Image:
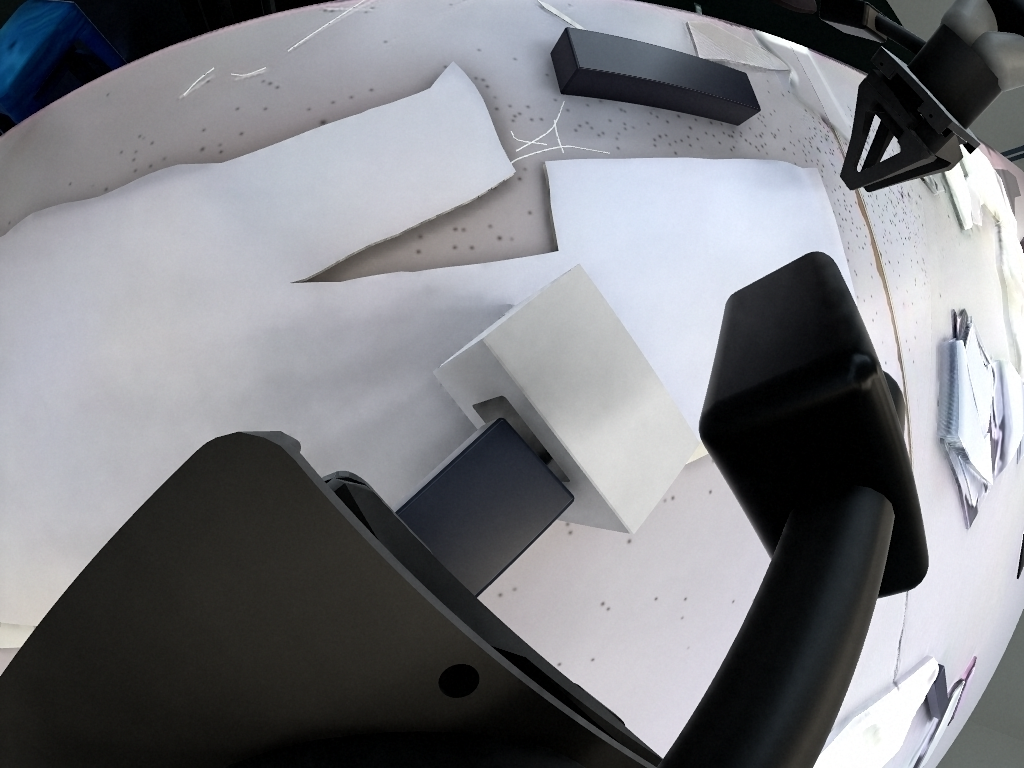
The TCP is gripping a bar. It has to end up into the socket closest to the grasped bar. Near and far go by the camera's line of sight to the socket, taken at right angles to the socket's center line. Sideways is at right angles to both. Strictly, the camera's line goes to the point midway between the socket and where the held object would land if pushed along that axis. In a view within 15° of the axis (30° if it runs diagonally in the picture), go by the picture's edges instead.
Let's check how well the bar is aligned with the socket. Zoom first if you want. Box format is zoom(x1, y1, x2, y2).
zoom(460, 360, 710, 610)
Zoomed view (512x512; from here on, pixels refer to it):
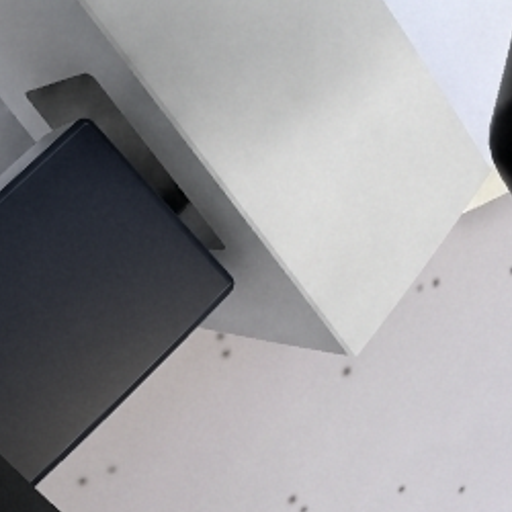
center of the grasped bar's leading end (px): x=139, y=202
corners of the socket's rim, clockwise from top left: x=22, y=92, x=89, y=71, x=228, y=250, x=144, y=245
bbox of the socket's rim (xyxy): [22, 71, 228, 250]
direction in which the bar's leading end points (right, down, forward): [0.71, -0.63, 0.32]
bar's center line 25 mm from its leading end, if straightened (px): x=27, y=312
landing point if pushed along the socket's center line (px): x=149, y=192

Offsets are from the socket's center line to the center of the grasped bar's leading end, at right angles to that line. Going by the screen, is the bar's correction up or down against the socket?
The correction is up on the screen.

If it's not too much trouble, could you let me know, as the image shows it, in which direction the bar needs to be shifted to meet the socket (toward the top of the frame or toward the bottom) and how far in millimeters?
Toward the top of the frame, 6.0 mm

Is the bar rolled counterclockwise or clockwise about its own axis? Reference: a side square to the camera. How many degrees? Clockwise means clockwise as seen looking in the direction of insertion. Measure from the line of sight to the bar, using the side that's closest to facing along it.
clockwise, 11°

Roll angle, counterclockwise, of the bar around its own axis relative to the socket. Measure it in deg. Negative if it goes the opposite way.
8

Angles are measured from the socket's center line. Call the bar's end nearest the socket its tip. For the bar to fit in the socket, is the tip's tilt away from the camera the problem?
No

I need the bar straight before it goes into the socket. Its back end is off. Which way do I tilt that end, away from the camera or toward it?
Toward the camera.

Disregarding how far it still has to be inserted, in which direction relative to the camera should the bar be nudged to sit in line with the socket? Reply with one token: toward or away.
away

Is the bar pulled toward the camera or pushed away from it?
pulled
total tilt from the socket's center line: 7°
